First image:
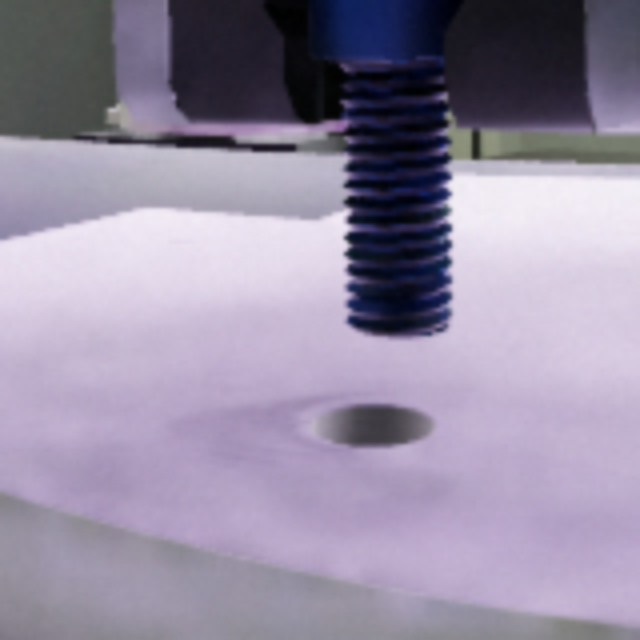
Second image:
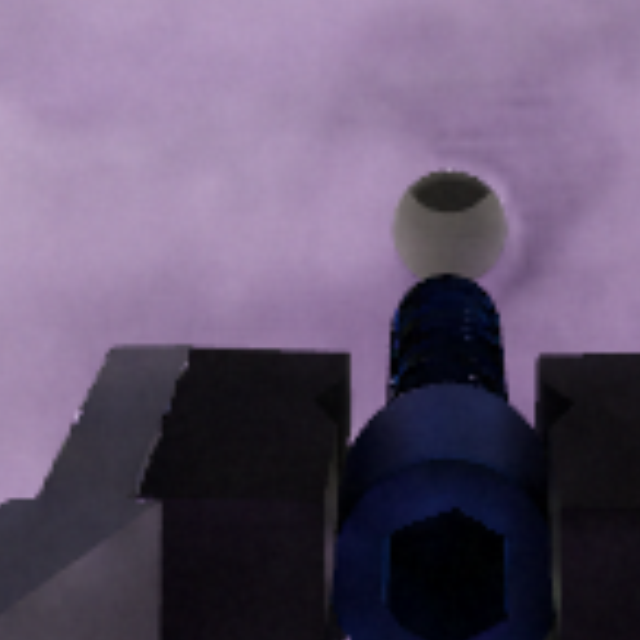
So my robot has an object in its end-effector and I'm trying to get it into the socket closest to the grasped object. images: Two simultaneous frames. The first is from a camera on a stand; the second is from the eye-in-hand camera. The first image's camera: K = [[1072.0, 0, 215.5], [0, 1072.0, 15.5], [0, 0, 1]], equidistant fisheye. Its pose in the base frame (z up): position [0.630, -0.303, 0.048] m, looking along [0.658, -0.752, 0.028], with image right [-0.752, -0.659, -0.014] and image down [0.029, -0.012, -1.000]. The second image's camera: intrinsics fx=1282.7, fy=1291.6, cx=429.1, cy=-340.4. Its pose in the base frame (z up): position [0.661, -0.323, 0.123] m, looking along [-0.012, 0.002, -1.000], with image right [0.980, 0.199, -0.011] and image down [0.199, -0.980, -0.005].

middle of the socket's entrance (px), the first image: [372, 423]
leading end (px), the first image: [399, 325]
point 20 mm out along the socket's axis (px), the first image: [374, 154]
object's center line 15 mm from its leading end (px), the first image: [400, 128]
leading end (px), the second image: [446, 325]
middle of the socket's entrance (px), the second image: [449, 228]
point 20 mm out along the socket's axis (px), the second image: [451, 364]
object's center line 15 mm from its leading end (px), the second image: [444, 444]
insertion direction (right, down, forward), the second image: [0.01, 0.00, 1.00]
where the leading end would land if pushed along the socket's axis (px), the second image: [445, 283]
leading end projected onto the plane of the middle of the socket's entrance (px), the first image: [397, 405]

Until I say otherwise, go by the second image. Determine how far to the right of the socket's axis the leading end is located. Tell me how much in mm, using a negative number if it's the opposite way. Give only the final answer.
-0.3

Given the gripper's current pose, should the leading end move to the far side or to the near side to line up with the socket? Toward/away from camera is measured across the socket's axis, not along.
near side

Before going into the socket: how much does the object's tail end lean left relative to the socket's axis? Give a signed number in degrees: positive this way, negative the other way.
0
